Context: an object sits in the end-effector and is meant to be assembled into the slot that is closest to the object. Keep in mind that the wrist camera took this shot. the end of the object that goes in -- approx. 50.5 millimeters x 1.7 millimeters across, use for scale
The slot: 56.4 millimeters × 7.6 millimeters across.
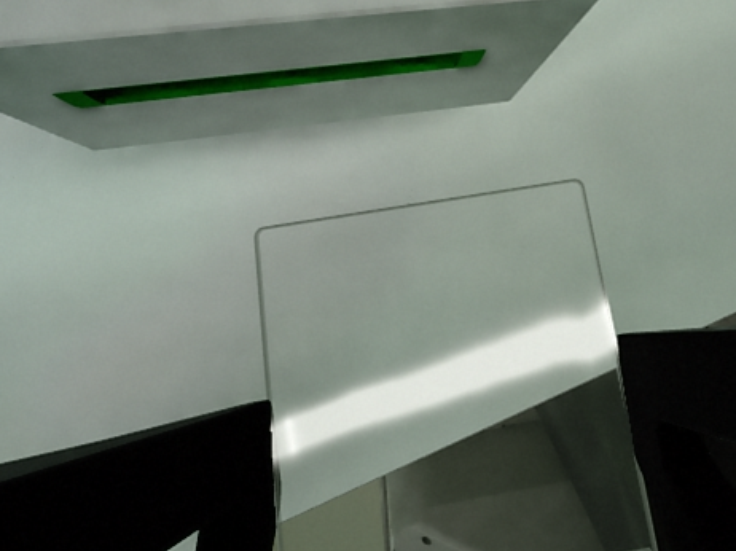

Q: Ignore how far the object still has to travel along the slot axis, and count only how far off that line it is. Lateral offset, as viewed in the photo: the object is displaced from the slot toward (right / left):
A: Right
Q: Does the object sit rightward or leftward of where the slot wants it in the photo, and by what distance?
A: Rightward, 18.3 mm
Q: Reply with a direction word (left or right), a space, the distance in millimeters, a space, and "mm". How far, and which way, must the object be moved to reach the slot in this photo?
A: left 18.3 mm
